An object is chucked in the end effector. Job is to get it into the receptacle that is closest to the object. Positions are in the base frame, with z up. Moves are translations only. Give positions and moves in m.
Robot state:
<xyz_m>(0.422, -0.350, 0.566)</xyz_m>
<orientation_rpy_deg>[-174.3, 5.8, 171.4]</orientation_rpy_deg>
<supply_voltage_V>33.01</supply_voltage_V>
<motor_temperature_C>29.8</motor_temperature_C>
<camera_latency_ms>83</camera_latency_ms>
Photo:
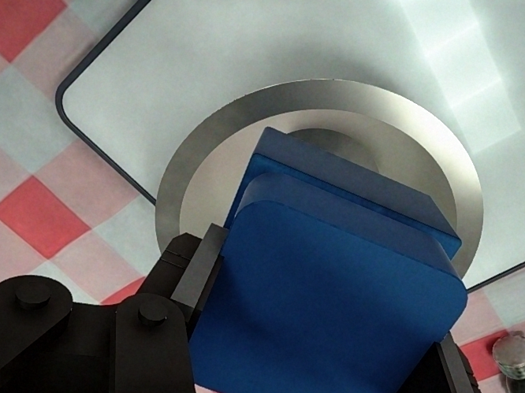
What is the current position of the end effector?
(0.422, -0.350, 0.566)
